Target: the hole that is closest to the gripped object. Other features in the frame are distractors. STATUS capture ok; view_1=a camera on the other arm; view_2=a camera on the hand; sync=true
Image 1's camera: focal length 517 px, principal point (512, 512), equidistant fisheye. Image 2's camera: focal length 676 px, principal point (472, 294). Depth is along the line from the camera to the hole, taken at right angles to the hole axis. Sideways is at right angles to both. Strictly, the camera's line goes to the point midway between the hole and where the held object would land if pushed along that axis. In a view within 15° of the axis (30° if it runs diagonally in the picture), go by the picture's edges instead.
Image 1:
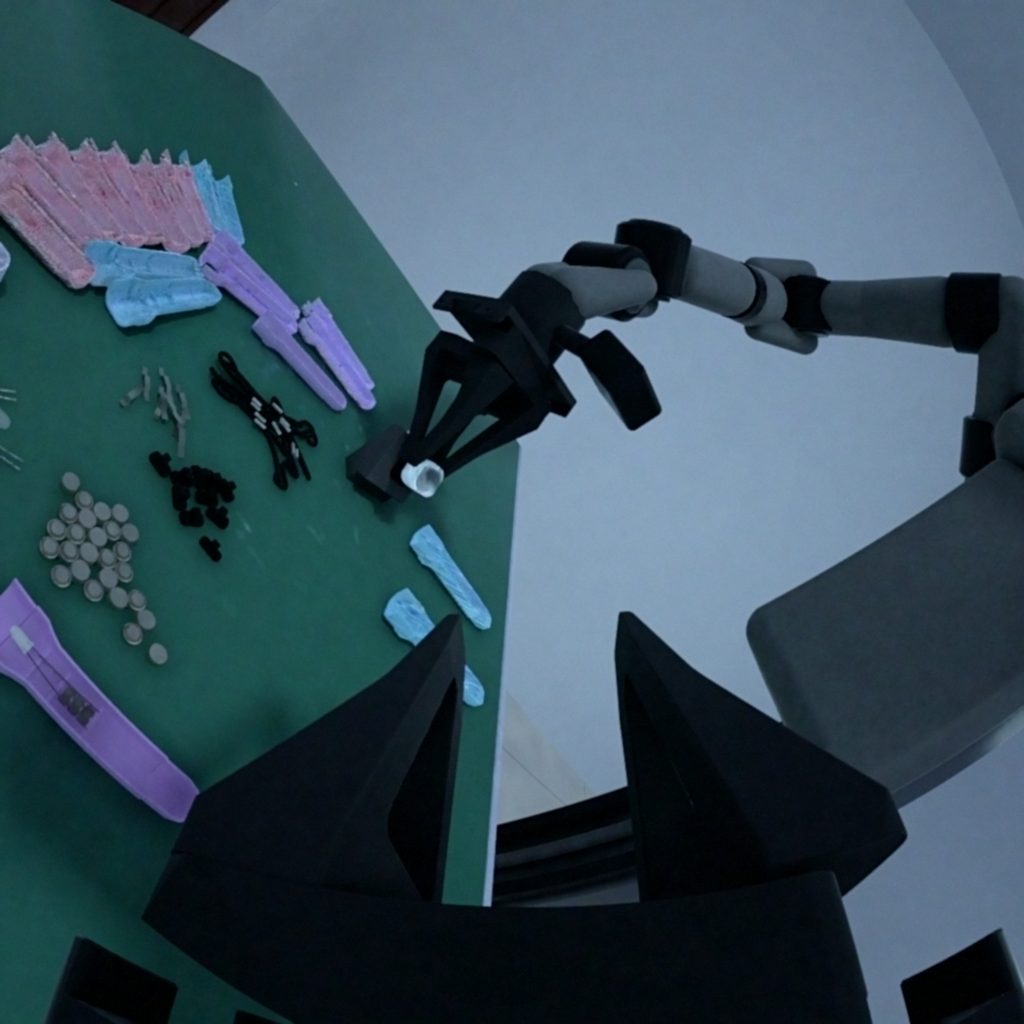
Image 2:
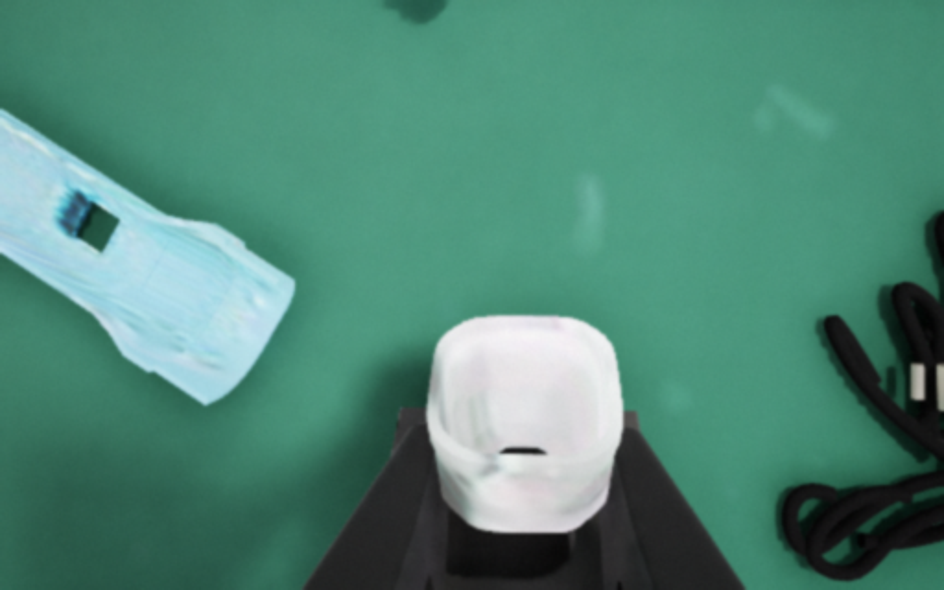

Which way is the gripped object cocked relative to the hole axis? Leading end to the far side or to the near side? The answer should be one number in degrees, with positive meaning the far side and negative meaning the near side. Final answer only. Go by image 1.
0
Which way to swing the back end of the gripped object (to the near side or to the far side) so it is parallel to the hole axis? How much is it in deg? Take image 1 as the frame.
0 degrees
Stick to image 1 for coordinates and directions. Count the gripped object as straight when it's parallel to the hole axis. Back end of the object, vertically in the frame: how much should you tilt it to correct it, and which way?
8°, down
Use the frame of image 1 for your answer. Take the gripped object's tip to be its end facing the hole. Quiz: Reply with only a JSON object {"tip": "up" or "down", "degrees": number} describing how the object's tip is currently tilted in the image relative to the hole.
{"tip": "down", "degrees": 8}
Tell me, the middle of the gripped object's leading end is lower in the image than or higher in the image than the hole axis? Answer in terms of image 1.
Higher
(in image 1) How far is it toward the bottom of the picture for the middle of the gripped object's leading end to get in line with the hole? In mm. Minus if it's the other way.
2.7
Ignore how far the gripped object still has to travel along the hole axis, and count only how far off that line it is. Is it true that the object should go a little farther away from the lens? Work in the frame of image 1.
Yes
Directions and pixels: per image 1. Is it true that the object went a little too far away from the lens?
No
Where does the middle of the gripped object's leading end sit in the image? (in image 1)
(413, 471)
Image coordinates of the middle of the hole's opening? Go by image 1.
(405, 470)
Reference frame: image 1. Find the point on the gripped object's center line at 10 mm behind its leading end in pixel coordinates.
(422, 476)
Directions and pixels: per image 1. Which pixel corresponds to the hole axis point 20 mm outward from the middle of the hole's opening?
(421, 483)
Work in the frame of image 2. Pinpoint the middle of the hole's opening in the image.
(497, 508)
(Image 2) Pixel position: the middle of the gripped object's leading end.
(523, 470)
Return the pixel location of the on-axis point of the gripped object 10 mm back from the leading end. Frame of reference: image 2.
(523, 420)
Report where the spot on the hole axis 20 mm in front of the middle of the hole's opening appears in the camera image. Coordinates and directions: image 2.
(494, 399)
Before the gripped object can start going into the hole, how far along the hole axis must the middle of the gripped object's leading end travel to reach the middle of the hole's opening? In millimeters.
10.9 mm
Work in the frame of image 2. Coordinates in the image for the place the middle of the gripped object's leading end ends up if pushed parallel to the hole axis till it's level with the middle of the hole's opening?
(522, 526)
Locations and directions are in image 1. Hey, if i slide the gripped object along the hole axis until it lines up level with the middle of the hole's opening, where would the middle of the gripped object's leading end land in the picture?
(404, 464)
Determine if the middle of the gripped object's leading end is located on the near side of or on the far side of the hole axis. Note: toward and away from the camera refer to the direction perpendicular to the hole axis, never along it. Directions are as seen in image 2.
Near side
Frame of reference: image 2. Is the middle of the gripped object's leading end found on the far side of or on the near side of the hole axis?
Near side
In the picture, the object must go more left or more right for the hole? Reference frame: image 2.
More left
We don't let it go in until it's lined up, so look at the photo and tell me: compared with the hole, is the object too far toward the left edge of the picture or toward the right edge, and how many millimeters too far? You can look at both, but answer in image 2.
Toward the right edge, 3.3 mm
